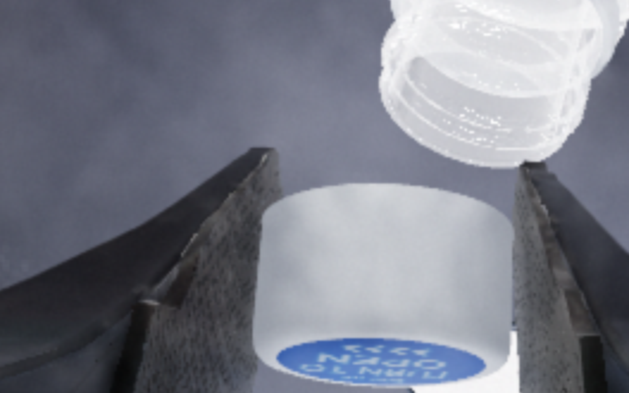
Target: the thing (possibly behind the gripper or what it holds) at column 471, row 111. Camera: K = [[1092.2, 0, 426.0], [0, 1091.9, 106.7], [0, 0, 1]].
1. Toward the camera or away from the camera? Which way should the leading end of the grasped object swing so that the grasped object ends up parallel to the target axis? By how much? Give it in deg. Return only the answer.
9.3° away

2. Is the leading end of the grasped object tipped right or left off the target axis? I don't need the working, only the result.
Left

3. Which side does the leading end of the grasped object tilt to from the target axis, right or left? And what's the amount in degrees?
15.4° left

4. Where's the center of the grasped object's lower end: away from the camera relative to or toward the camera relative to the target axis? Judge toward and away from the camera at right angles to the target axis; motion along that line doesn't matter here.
Away

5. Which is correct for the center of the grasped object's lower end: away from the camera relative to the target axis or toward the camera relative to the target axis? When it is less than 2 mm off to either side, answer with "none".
Away
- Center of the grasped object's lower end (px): (387, 229)
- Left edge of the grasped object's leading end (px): (260, 221)
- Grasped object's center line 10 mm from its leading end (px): (383, 309)
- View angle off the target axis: 53.7°

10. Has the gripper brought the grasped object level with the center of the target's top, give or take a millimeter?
No
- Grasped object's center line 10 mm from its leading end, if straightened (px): (363, 300)
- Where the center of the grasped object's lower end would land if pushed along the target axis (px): (423, 127)
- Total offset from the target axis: 8.7 mm
